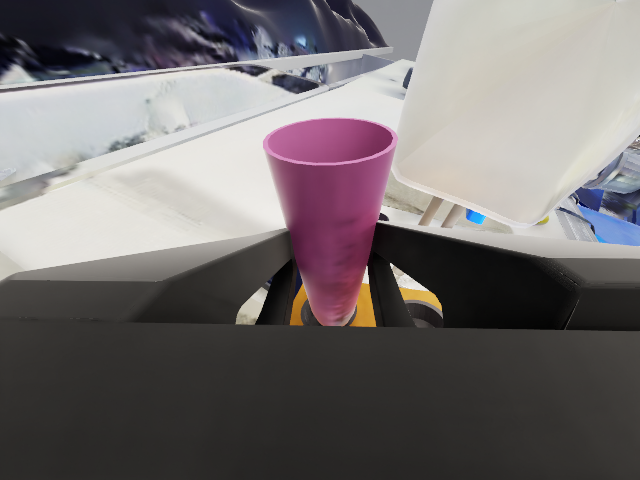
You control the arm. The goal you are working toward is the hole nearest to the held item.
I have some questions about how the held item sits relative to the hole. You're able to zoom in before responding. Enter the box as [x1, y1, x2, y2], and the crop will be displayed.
[230, 190, 450, 410]
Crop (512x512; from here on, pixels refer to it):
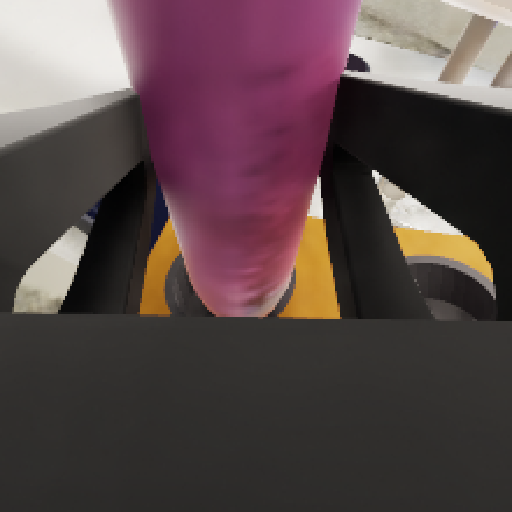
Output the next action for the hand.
Tilt the held item's rear end 7° to the left and 6° away from the viewer, pivoting on its leading end. Shift the held item 2.0 mm to the left and 5.8 mm away from the viewer. Then push it straight in.
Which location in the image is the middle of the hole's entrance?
(229, 278)
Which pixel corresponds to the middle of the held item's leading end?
(240, 286)
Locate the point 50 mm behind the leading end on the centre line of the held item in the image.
(237, 103)
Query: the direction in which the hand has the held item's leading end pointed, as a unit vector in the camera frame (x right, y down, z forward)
[0.04, 0.76, 0.65]
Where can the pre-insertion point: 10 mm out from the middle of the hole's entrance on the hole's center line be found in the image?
(221, 248)
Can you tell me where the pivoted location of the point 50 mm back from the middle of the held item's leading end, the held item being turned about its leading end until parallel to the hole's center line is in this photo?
(193, 91)
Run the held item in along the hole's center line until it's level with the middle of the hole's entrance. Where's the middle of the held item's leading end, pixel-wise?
(243, 297)
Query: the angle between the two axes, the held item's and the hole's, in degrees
9°
